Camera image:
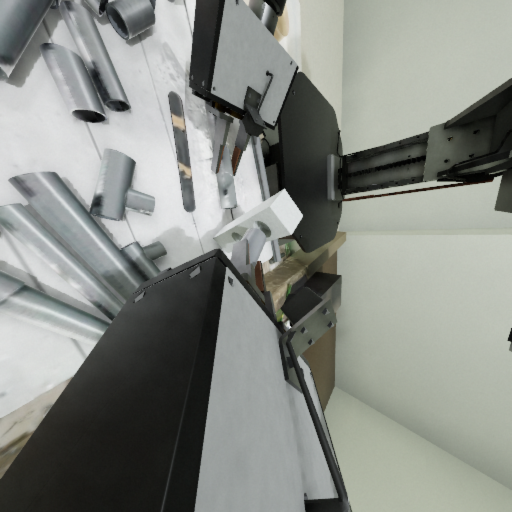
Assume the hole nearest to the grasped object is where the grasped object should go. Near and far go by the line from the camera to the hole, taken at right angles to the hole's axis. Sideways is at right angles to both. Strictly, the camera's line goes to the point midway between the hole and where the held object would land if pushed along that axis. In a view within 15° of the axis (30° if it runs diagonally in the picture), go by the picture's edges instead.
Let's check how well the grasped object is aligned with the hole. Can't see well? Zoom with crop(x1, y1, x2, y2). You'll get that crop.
crop(210, 170, 310, 270)
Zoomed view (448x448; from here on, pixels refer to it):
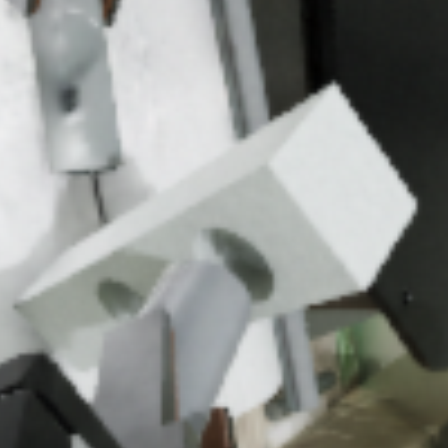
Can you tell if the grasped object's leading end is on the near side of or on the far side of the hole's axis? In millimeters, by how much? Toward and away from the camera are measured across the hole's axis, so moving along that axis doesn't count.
Hard to tell from this view: probably between 10.0 mm to the near side and 0.0 mm. I'd look again from closer, or from another side.
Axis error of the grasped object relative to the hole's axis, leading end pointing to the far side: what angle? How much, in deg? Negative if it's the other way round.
13
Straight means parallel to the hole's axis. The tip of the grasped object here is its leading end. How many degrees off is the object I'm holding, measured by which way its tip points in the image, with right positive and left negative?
-8°
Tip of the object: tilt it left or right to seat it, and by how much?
Right by 8°
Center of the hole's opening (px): (233, 266)
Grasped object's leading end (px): (206, 298)
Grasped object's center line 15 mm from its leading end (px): (189, 333)
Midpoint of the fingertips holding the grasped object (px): (171, 379)
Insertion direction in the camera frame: [0.51, -0.72, 0.47]
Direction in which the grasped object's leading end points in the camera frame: [0.30, -0.71, 0.64]
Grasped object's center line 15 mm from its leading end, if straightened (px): (178, 334)
